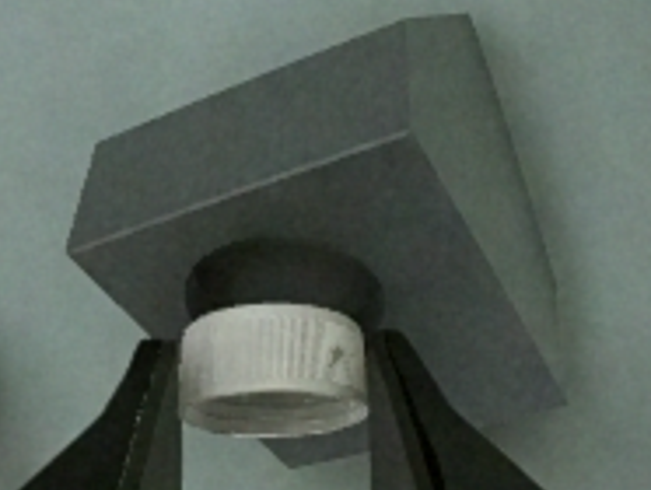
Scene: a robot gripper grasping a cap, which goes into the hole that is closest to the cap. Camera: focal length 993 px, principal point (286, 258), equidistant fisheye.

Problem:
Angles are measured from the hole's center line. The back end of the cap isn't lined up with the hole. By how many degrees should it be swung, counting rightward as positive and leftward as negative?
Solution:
-6°
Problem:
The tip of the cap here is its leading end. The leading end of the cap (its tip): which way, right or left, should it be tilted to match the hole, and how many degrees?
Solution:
Right, 6°
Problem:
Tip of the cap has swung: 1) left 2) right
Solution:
1
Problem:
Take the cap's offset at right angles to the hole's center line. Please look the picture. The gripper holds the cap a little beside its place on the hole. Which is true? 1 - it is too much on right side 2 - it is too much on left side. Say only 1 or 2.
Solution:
2
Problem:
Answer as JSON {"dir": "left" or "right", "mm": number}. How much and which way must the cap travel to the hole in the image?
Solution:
{"dir": "right", "mm": 1.6}
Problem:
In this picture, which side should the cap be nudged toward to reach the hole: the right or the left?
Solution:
It should be nudged toward the right.
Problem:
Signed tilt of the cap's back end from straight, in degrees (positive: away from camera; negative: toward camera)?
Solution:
+18°
